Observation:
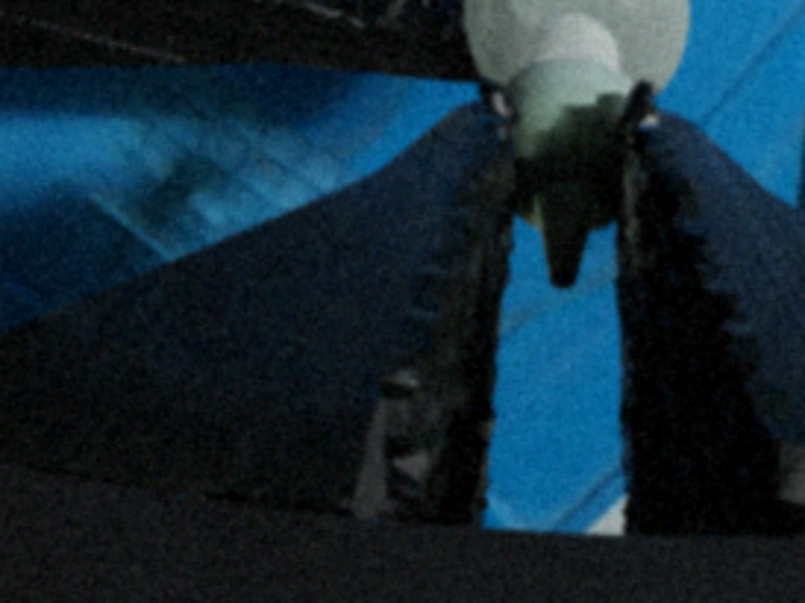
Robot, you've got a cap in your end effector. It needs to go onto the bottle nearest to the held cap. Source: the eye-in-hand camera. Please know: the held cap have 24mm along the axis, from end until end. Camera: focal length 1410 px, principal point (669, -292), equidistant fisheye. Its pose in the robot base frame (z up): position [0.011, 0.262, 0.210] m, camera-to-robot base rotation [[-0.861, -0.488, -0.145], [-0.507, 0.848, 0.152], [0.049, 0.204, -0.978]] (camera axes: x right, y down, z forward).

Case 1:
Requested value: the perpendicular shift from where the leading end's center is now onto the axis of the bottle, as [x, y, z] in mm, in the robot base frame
[0.2, 0.1, 0.0]

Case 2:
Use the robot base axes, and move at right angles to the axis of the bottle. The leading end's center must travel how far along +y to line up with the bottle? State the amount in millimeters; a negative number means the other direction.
0

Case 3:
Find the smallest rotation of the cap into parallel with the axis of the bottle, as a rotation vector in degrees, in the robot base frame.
[11, 6, 0]

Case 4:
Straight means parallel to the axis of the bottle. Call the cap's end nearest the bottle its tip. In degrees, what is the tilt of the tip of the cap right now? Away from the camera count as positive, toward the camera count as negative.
-12°

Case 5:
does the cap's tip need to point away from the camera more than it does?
yes

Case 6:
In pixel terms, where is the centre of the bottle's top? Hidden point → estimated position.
(568, 96)

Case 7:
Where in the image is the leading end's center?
(569, 111)

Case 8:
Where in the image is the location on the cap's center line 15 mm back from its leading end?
(566, 212)

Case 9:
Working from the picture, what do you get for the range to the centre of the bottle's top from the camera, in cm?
15.0 cm

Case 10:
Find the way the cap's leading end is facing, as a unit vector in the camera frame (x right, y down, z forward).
[-0.03, -0.41, 0.91]

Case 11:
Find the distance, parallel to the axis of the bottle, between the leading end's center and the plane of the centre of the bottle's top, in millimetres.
3 mm

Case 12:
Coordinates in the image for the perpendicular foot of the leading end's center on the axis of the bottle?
(567, 111)

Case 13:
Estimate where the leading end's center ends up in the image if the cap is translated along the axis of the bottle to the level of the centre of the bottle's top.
(570, 96)
